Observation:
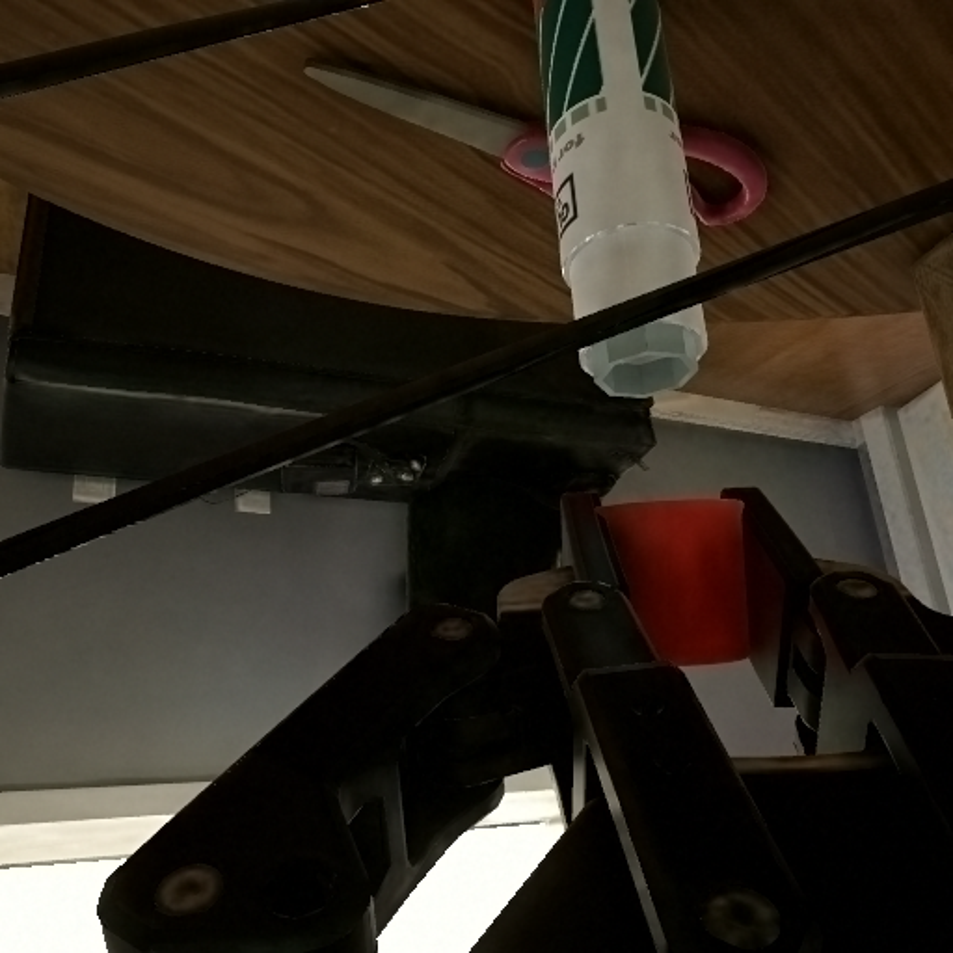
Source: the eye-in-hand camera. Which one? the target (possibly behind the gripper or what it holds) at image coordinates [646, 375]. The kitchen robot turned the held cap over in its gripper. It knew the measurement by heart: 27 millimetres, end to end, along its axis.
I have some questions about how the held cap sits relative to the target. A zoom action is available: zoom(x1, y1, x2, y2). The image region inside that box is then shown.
zoom(403, 250, 953, 800)
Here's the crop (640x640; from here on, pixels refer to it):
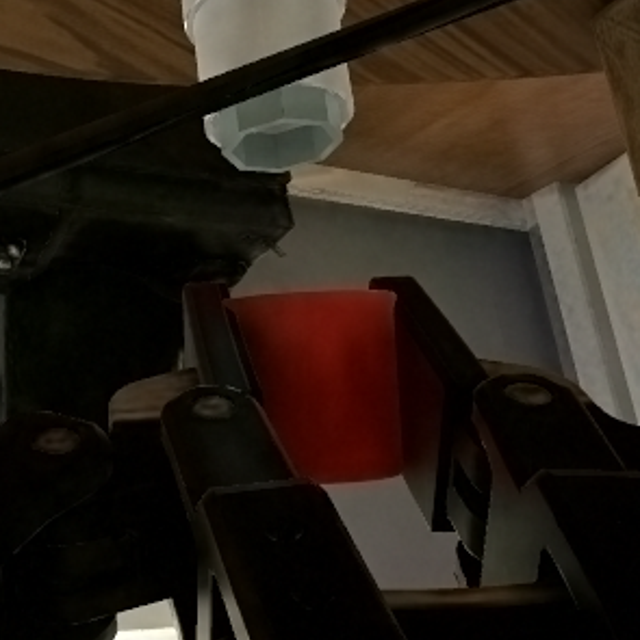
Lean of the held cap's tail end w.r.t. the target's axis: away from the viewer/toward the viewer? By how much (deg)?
Away, 14°
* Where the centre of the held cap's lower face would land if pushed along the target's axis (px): (284,151)
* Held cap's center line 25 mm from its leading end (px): (315,466)
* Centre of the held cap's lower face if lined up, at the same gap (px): (302,294)
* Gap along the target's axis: 24.7 mm
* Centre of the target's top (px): (282,146)
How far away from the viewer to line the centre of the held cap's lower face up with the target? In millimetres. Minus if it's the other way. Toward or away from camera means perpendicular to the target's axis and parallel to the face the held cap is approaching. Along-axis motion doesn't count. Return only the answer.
-1.7
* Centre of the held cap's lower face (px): (304,298)
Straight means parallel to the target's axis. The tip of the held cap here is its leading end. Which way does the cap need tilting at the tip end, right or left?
Left
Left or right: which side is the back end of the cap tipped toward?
Left
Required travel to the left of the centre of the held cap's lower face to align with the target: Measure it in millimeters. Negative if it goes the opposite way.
0.2
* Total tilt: 15°
